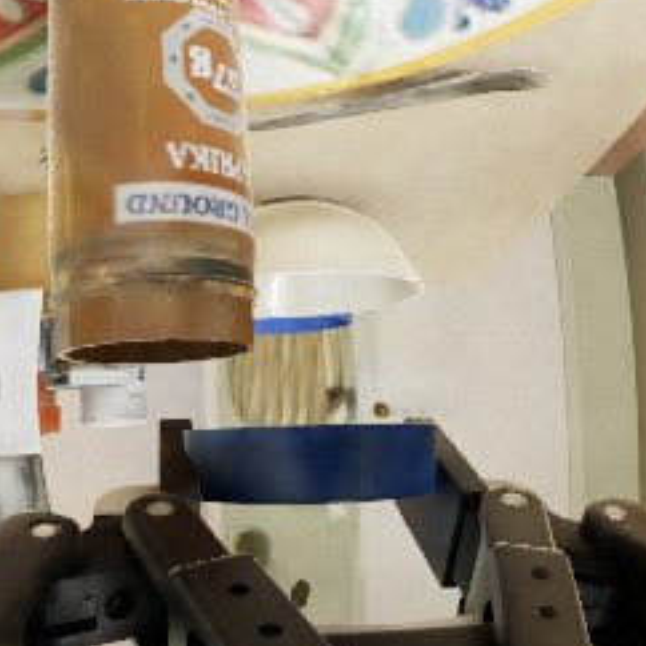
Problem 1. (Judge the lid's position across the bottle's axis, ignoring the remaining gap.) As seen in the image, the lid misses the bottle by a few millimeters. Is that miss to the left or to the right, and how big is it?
To the right, 32 mm

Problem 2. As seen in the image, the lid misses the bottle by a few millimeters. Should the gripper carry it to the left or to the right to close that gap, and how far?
To the left, 32 mm

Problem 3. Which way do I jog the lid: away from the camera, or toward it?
away
